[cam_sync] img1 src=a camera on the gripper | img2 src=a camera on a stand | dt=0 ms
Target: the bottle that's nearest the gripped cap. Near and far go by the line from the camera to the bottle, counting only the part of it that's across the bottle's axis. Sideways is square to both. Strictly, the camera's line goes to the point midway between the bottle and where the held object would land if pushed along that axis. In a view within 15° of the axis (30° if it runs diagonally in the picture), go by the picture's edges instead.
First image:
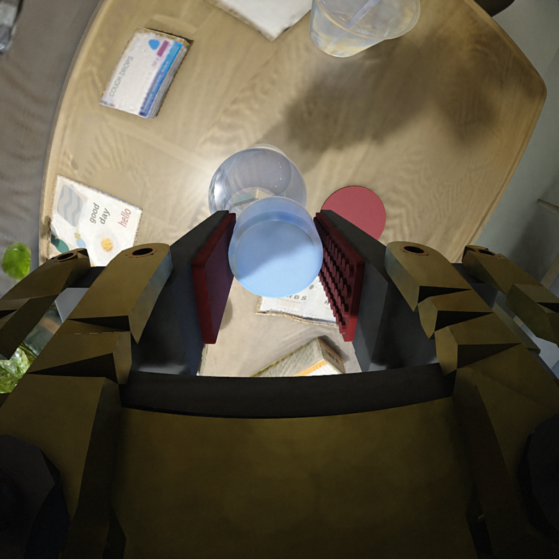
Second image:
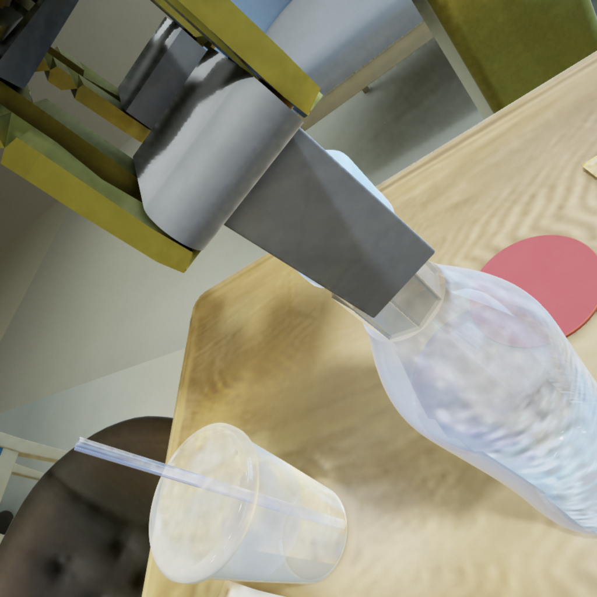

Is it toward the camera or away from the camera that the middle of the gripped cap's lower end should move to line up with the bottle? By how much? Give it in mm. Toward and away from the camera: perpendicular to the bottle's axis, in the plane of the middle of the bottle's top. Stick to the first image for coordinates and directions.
0.6 mm toward
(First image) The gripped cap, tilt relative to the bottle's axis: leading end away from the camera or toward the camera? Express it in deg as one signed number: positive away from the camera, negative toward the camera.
-1
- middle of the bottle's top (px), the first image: (252, 229)
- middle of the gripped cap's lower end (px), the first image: (274, 235)
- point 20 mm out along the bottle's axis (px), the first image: (249, 248)
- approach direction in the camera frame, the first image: [-0.04, -0.49, 0.87]
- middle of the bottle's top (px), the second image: (367, 267)
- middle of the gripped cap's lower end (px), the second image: (348, 242)
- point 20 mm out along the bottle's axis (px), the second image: (322, 226)
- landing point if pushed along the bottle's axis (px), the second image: (356, 250)
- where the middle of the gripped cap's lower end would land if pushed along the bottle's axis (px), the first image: (274, 231)
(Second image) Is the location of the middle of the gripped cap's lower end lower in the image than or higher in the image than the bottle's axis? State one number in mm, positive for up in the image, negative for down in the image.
1.5
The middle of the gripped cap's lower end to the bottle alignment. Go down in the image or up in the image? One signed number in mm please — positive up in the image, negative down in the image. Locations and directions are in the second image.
-1.5
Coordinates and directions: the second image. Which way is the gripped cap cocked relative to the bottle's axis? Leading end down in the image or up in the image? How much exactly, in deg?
1° down
